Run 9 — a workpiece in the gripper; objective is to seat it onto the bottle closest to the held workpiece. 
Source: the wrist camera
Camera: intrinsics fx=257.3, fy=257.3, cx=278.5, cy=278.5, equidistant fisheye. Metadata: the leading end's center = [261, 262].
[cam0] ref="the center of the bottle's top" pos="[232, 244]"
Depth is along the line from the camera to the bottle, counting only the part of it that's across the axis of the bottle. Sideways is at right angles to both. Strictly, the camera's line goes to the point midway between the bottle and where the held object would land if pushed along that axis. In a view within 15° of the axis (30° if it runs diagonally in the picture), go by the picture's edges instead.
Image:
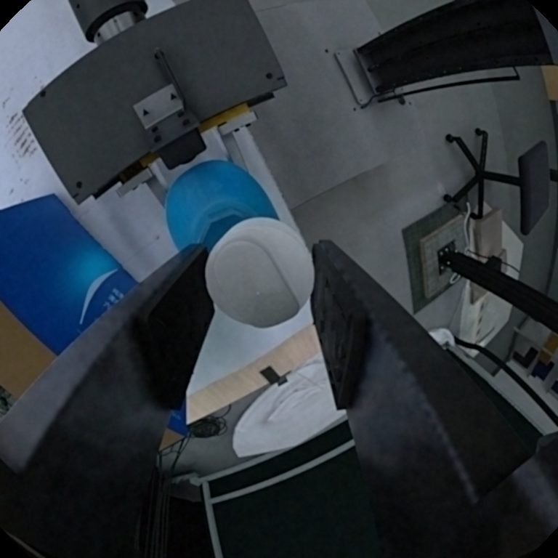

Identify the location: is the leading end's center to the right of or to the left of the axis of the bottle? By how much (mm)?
Right, 6.2 mm
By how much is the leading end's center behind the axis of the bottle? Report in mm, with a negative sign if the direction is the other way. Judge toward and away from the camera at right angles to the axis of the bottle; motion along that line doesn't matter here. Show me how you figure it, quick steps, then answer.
Leading end at [261, 262], bottle at [232, 244]
Gap along the axis ≈ 13.5 mm
Pushed straight on, it lands at [254, 251]
Its miss has a component of 16.2 px away from the viewer
Scale that way ≈ 2.42 px/mm
Offset = 16.2 / 2.42 = 6.7 mm
Answer: 6.7
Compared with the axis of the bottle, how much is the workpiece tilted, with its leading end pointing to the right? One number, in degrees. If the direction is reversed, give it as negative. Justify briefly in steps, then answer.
Leading end at [261, 262]
20 mm back along its center line: [258, 286]
If it were straight, that would be at [277, 286]
The difference has a component of 16.1 px to the left
At about 3.61 px/mm, that's 16.1 / 3.61 = 4.5 mm
Its back end leans asin(4.5 / 20) = 13° that way, so its leading end points to the right
Answer: 13
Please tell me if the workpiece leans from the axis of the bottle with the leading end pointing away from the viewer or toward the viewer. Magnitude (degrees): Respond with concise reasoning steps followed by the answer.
Leading end at [261, 262]
20 mm back along its center line: [258, 286]
If it were straight, that would be at [277, 286]
The difference has a component of 8.1 px toward the viewer
At about 3.16 px/mm, that's 8.1 / 3.16 = 2.6 mm
Its back end leans asin(2.6 / 20) = 7° that way, so its leading end points away from the viewer
Answer: Away, 7°
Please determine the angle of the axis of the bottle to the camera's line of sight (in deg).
17°
